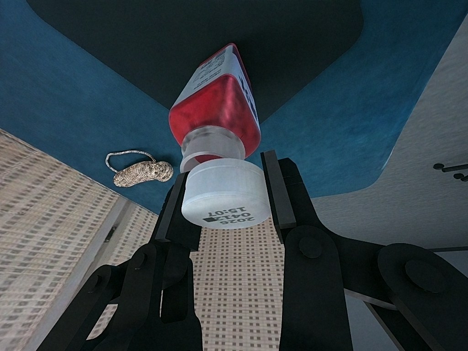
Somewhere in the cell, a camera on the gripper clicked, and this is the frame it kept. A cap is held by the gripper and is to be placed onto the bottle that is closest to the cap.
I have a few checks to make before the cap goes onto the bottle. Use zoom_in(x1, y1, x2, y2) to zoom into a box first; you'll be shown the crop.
zoom_in(140, 120, 300, 280)
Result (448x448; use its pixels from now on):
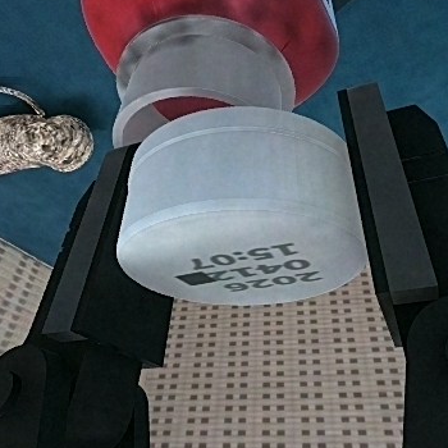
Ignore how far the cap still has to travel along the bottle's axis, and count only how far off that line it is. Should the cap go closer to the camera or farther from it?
Farther
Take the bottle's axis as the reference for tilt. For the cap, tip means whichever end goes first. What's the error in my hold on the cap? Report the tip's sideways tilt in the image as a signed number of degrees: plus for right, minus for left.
-2°
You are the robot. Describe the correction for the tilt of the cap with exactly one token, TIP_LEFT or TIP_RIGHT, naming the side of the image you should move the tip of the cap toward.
TIP_RIGHT
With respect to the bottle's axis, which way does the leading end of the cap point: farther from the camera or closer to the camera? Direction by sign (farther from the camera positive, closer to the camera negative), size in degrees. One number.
-3
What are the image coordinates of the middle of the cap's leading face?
(245, 181)
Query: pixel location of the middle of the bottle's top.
(199, 153)
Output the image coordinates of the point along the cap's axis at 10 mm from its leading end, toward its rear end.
(245, 231)
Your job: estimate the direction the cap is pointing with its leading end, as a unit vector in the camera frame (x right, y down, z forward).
[-0.02, -0.80, 0.60]
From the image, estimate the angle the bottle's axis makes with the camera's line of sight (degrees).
50
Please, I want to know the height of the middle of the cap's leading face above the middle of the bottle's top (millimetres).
8.3
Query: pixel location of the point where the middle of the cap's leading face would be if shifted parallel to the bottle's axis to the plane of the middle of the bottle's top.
(247, 147)
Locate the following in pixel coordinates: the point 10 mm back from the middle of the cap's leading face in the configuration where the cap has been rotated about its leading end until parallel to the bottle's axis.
(242, 229)
